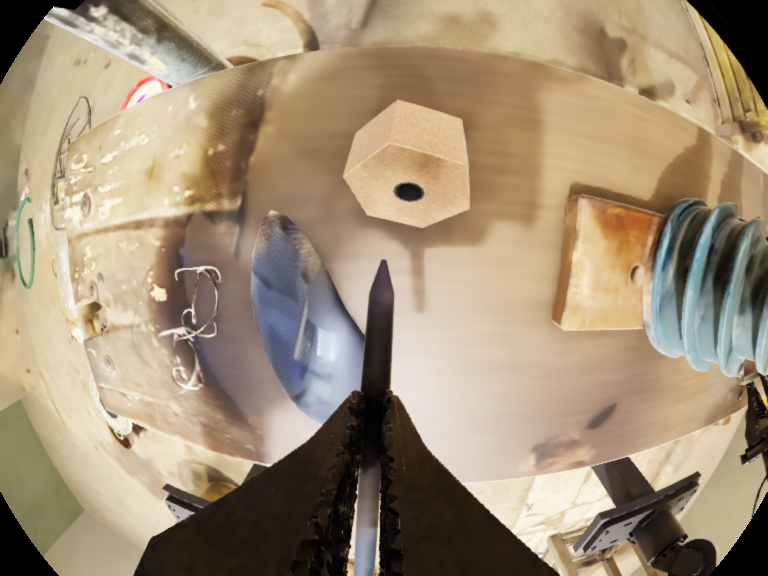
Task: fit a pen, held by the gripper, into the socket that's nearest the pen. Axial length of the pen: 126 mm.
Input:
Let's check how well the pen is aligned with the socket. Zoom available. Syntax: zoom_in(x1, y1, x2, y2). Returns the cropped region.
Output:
zoom_in(280, 160, 510, 390)
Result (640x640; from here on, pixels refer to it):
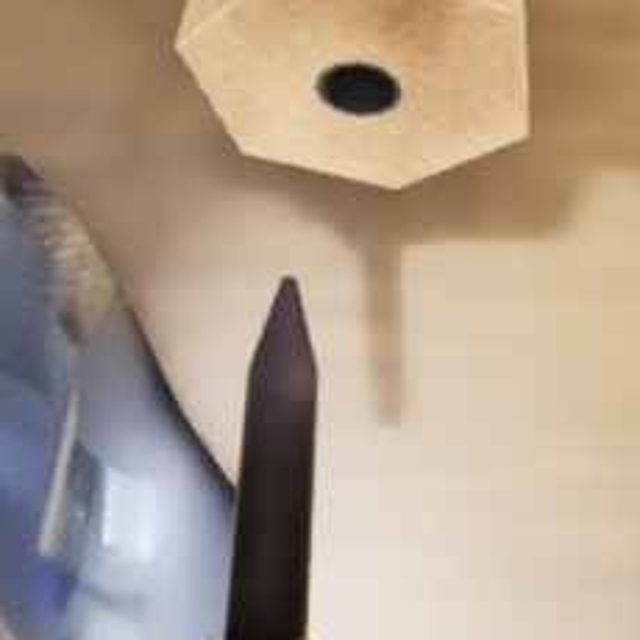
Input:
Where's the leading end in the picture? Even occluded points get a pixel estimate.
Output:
(289, 278)
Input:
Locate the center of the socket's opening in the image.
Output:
(358, 90)
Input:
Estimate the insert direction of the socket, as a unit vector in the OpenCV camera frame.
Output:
[0.13, -0.93, 0.35]
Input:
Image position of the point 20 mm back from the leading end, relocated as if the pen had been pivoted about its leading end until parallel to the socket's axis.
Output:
(267, 426)
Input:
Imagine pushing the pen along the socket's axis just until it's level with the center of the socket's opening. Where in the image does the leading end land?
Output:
(318, 85)
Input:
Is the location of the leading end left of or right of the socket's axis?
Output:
Left
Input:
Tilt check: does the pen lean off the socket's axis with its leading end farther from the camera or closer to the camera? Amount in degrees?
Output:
3° closer
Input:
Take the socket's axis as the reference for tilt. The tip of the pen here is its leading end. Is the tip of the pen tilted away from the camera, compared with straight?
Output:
No
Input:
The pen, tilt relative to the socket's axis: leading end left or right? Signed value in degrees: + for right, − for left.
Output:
-4
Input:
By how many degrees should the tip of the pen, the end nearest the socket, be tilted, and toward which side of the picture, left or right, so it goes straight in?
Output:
4° to the right
